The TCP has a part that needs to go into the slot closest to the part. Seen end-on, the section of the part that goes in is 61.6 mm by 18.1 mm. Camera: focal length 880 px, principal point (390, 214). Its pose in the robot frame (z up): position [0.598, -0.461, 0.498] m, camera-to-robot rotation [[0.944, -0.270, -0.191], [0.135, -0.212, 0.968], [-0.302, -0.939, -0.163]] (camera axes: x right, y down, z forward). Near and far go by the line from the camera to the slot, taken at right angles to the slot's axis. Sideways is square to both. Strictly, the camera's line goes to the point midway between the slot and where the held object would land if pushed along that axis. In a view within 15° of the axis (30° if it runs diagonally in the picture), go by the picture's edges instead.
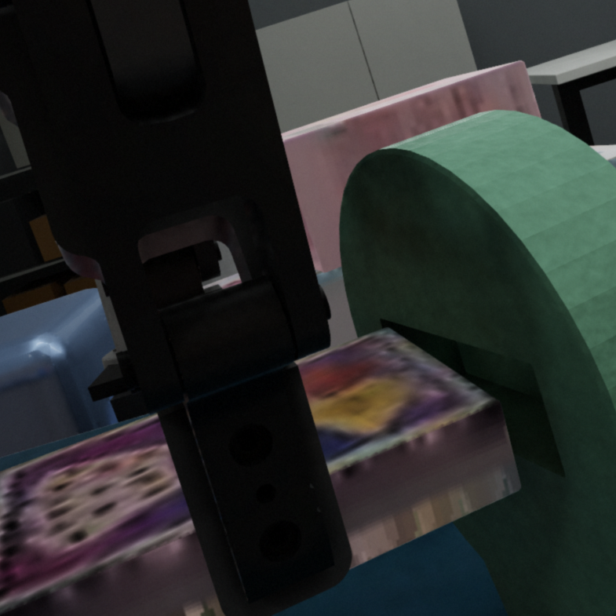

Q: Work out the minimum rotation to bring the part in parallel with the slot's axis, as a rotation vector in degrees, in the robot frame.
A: [1, -2, 6]
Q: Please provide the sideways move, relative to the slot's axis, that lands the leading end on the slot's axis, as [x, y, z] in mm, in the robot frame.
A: [-1.4, 2.1, -0.5]
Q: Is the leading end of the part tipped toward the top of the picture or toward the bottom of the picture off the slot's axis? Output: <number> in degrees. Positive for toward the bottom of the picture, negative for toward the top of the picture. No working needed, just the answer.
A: +5
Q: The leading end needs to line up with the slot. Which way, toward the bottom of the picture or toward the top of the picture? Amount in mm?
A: Up, 0.5 mm
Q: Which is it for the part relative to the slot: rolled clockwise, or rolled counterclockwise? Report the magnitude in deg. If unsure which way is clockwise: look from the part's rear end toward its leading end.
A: Clockwise, 3°
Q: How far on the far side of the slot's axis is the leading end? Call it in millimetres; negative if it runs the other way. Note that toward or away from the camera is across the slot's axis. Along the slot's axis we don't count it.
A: -2.5
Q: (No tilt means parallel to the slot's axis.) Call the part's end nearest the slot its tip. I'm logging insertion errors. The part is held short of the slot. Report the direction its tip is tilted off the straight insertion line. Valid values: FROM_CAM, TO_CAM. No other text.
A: TO_CAM
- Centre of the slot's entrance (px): (458, 386)
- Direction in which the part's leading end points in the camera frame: [0.90, -0.30, 0.31]
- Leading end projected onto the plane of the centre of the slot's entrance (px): (463, 386)
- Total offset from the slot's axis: 2.6 mm
